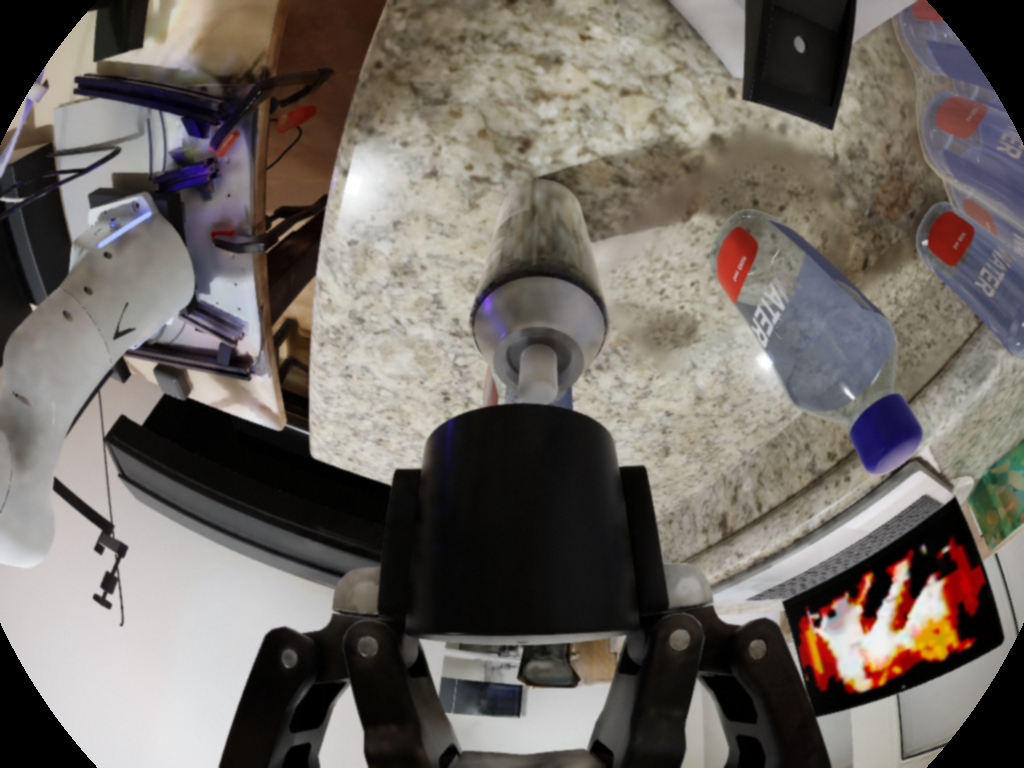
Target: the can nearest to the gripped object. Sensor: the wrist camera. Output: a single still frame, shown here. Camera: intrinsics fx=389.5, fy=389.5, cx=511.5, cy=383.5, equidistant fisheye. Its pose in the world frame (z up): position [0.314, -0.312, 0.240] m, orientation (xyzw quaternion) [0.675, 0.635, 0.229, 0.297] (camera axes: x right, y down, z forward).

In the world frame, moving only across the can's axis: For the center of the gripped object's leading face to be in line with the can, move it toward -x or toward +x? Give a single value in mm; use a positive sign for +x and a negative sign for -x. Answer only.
-3
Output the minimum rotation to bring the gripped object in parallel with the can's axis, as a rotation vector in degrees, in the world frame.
[4, -6, 0]
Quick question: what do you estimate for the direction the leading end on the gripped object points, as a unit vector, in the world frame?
[-0.10, -0.06, -0.99]
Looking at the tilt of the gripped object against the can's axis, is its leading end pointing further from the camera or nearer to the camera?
nearer
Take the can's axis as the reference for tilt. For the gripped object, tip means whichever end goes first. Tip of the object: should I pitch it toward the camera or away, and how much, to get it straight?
Away, 6°
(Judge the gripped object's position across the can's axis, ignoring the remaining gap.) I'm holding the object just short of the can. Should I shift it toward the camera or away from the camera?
I should shift it toward the camera.
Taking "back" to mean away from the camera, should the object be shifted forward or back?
forward
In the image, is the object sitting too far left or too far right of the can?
Left
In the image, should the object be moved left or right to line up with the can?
Right
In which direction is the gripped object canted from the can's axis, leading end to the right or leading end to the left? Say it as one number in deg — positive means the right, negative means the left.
-4
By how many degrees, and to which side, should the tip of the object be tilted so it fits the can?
4° to the right
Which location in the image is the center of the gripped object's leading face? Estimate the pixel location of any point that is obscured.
(519, 460)
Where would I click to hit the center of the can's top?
(537, 394)
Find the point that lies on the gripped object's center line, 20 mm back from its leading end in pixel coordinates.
(521, 530)
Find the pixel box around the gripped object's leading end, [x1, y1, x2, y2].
[424, 402, 614, 498]
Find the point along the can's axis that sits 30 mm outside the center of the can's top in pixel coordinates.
(535, 479)
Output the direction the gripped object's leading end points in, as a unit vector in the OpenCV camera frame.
[-0.01, -0.76, 0.65]
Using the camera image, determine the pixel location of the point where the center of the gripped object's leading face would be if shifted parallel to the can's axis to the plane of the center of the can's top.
(523, 400)
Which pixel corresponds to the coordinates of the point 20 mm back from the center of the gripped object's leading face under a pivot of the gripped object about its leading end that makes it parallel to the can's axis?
(515, 527)
